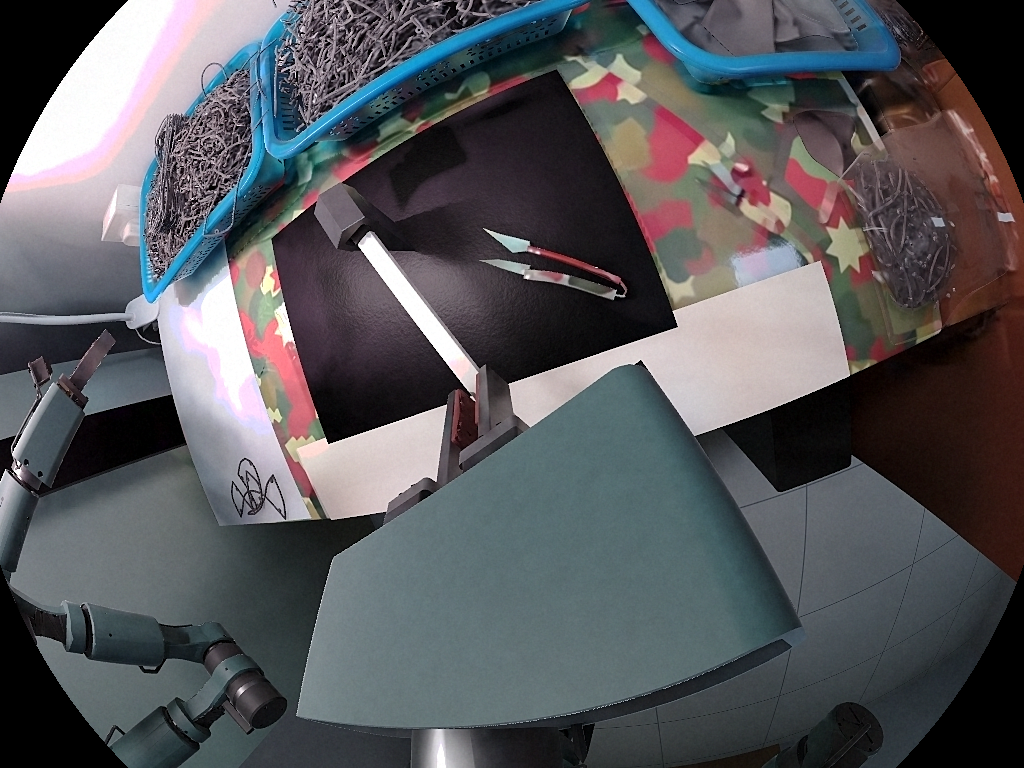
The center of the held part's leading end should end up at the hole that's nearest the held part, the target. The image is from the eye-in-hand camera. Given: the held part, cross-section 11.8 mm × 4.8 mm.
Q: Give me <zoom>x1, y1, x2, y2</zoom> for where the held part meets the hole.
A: <zoom>320, 200, 420, 300</zoom>
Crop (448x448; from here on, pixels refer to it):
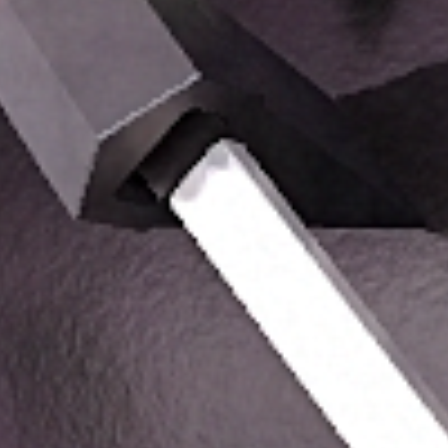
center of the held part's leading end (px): (202, 168)
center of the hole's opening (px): (170, 158)
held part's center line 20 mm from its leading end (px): (282, 276)
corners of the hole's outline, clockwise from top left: (189, 105), (232, 118), (153, 208), (108, 198)
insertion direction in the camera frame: [-0.60, -0.80, 0.01]
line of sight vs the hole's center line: 57°
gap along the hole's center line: 3.2 mm
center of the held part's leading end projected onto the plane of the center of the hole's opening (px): (190, 152)

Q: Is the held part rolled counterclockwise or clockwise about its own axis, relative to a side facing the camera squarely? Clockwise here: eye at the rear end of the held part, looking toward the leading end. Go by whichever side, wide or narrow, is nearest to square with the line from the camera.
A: counterclockwise

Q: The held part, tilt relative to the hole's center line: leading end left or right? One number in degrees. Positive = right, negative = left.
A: -1

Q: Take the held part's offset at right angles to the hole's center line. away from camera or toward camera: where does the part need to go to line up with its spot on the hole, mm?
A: toward camera, 1.9 mm

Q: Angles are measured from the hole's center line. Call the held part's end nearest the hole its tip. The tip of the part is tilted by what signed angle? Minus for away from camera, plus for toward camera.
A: +3°

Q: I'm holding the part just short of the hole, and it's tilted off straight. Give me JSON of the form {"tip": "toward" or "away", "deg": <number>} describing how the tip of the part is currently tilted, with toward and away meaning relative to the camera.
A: {"tip": "toward", "deg": 3}

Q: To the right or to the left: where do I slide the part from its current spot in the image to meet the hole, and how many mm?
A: To the left, 2.6 mm

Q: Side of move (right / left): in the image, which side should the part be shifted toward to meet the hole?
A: Left
